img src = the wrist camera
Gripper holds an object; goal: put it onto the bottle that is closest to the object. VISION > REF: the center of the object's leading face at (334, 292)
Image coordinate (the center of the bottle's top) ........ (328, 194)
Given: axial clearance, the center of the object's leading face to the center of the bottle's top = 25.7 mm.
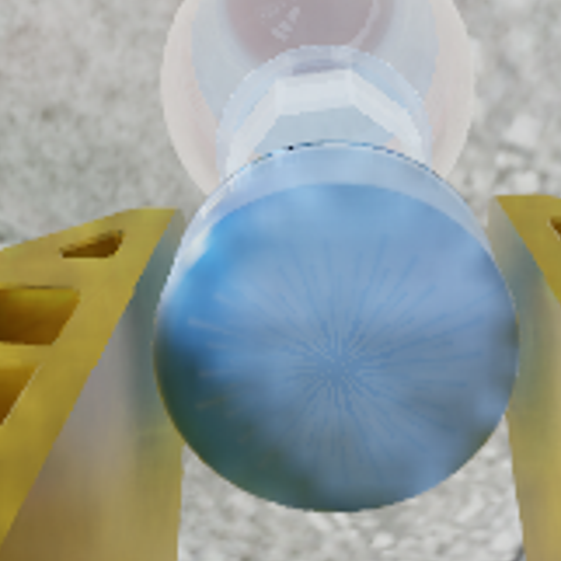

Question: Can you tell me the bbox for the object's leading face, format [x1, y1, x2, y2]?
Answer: [176, 138, 493, 430]
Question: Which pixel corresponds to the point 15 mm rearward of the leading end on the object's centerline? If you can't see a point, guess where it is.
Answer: (336, 349)
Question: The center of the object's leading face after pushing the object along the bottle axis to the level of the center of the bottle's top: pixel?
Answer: (327, 207)
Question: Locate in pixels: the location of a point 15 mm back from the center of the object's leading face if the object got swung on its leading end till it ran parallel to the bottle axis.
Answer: (341, 365)
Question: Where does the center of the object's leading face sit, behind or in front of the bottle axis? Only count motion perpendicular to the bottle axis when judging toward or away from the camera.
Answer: Behind
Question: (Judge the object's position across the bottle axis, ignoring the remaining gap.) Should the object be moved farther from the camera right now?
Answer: No
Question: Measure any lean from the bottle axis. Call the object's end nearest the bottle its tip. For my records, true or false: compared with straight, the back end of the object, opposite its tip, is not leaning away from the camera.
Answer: True
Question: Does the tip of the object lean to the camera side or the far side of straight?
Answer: It leans to the far side, by 6.2°.
